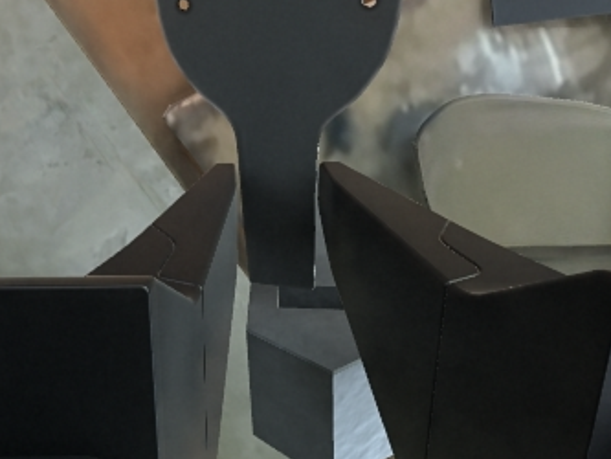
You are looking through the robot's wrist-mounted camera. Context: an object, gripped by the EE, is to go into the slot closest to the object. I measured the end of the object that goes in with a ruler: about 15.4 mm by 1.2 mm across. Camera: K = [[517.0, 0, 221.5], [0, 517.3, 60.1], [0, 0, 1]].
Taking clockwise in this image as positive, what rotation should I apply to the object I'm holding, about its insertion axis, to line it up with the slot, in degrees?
-9°
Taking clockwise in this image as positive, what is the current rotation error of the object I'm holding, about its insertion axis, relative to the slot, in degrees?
+9°
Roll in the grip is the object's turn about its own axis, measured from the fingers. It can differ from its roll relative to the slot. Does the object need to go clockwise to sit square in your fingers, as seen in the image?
No
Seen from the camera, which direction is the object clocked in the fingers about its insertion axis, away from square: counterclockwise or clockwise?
clockwise
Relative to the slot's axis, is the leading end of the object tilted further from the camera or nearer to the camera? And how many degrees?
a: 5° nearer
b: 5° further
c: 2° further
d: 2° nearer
a
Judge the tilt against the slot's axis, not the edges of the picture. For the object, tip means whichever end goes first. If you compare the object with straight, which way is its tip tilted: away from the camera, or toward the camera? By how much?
Toward the camera, 5 degrees
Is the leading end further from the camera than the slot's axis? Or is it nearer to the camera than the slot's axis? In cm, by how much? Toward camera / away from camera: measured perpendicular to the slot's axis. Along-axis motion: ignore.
0.3 cm nearer
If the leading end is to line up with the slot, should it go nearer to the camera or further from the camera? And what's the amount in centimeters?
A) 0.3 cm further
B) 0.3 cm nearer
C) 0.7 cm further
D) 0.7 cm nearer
A
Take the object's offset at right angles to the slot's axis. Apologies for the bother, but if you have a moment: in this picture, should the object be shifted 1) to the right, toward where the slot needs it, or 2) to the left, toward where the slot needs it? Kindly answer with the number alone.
1
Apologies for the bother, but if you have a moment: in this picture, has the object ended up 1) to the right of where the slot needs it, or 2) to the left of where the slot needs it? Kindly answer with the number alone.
2
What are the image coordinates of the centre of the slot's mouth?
(325, 297)
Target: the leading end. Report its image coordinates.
(281, 284)
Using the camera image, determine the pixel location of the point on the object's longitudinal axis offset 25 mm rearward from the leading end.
(277, 178)
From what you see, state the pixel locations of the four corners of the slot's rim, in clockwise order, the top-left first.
(277, 285), (371, 287), (376, 310), (277, 307)
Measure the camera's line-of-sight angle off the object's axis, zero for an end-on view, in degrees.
55
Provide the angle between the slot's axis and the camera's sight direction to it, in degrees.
49
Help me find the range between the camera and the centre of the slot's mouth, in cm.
13.0 cm
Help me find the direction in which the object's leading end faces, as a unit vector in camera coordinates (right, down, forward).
[0.06, 0.98, 0.20]
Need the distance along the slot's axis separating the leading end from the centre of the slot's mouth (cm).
0.5
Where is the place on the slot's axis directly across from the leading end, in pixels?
(325, 277)
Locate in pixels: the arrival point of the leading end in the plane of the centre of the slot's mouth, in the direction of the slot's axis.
(282, 304)
